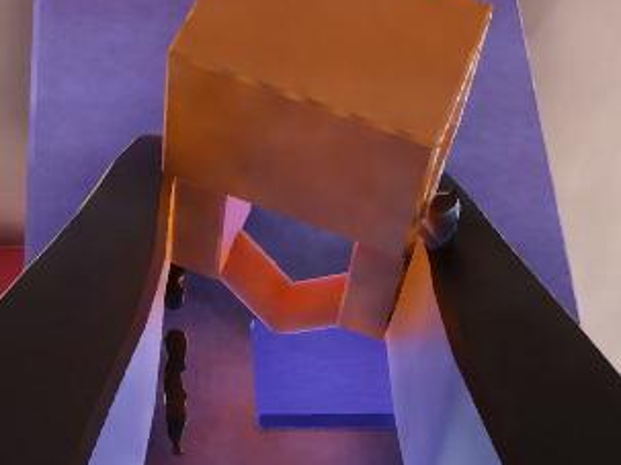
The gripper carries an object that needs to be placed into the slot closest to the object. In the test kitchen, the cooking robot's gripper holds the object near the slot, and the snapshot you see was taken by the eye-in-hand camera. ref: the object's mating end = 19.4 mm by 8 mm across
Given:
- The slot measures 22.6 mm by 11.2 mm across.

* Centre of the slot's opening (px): [377, 372]
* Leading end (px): [282, 319]
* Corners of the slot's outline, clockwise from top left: [250, 319], [490, 318], [507, 426], [257, 429]
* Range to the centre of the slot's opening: 14.6 cm
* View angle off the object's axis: 31 deg
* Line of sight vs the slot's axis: 30 deg
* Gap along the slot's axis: 4.3 mm
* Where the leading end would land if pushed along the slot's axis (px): [278, 343]
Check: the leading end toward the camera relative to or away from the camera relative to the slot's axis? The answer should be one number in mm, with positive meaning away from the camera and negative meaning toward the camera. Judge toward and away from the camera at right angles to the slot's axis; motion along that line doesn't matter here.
0.4
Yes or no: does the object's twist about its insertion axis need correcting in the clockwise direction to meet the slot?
No
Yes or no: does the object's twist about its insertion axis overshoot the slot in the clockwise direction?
Yes
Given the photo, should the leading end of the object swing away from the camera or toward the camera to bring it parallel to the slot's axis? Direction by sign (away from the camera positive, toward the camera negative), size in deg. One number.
0
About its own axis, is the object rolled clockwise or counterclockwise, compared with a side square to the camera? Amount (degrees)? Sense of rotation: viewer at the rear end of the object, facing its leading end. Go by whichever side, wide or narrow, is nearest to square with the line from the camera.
Clockwise, 12 deg
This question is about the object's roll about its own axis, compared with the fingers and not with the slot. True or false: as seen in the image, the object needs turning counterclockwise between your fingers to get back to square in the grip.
True
